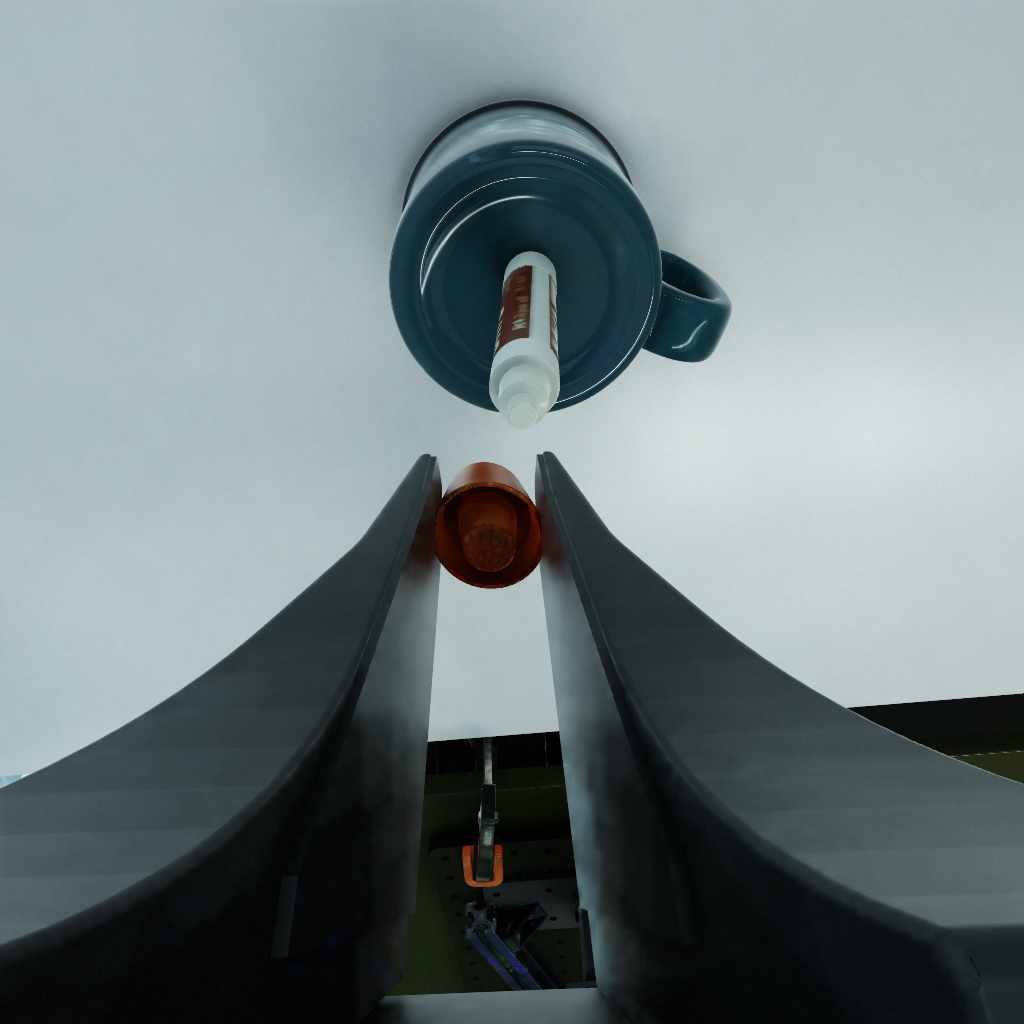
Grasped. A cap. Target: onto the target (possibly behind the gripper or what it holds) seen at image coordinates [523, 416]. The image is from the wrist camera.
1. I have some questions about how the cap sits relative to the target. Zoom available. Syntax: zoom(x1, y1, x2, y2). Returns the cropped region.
zoom(380, 330, 710, 660)
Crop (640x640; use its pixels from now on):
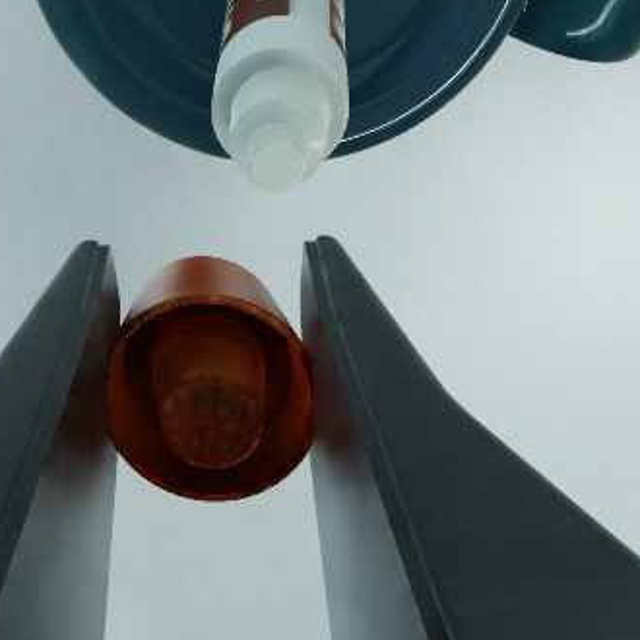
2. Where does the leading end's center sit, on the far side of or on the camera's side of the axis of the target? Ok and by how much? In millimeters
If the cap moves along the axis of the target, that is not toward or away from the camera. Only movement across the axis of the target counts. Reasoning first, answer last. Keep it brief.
Leading end at x=206, y=327, target at x=277, y=168
Gap along the axis ≈ 31.2 mm
Pushed straight on, it lands at x=210, y=183
Its miss has a component of 13.4 px away from the camera
Scale that way ≈ 7.82 px/mm
Offset = 13.4 / 7.82 = 1.7 mm
Answer: far side, 1.7 mm
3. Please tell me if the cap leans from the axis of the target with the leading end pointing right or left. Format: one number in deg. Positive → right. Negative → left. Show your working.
Leading end at x=206, y=327
20 mm back along its center line: x=197, y=400
If it were straight, that would be at x=203, y=451
The difference has a component of 4.5 px left
At about 11.7 px/mm, that's 4.5 / 11.7 = 0.4 mm
Its back end leans asin(0.4 / 20) = 1° that way, so its leading end points right
Answer: 1
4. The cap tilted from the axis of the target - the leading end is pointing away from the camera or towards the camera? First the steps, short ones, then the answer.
If it were straight, the cap would be seen about 32° from end-on
It's seen about 18° from end-on
Its back end leans 32 - 18 = 14° towards the camera, so its leading end points away from the camera
Answer: away
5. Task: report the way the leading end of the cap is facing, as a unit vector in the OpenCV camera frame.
[0.01, -0.33, 0.94]
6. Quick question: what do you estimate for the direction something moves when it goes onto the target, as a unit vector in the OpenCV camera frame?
[-0.01, -0.55, 0.84]
